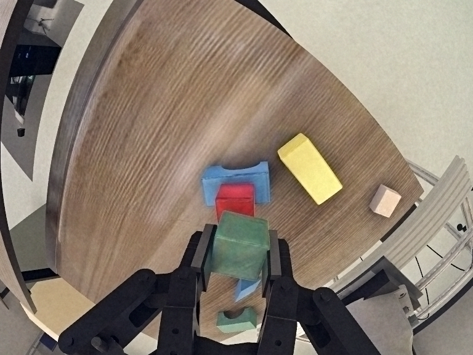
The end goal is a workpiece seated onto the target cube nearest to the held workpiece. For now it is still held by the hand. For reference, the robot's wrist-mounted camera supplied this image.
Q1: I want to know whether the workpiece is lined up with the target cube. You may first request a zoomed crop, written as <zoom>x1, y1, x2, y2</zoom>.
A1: <zoom>190, 190, 290, 290</zoom>
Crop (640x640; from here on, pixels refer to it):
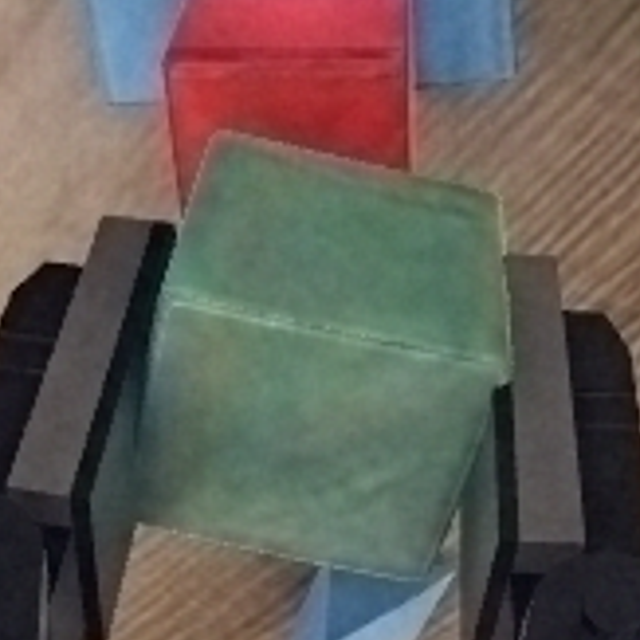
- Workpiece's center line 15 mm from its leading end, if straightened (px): (319,363)
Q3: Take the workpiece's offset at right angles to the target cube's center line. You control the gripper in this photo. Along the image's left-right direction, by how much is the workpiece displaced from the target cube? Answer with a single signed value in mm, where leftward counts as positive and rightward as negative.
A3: -5.9 mm
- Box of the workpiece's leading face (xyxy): [164, 121, 509, 401]
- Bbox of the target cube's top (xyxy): [159, 61, 412, 258]
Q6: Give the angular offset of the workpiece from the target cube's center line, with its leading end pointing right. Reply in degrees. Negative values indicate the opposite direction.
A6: 1
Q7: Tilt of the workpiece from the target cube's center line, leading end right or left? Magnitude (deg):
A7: Right, 1 degree
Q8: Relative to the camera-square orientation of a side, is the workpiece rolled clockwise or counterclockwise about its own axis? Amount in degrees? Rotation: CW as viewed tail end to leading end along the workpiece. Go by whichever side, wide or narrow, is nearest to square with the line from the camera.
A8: Clockwise, 7 degrees
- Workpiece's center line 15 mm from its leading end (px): (317,360)
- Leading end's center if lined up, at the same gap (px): (271,280)
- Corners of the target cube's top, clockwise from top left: (159,61), (411,61), (412,258), (180,256)
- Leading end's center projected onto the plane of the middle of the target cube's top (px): (340,155)
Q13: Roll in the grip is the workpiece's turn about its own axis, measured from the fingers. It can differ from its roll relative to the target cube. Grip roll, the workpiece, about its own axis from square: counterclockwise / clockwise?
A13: Clockwise
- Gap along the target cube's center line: 0.0232 m
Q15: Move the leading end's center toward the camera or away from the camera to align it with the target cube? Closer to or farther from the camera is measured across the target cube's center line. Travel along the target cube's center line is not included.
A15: Away
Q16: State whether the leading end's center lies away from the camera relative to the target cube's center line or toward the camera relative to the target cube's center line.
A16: Toward
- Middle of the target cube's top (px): (290,164)
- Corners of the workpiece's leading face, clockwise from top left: (213,121), (509,189), (432,401), (164,341)
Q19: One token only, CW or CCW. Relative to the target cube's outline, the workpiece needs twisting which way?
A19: CCW
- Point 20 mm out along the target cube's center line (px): (274,262)
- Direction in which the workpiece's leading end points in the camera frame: [0.09, -0.35, 0.93]
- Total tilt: 2 degrees
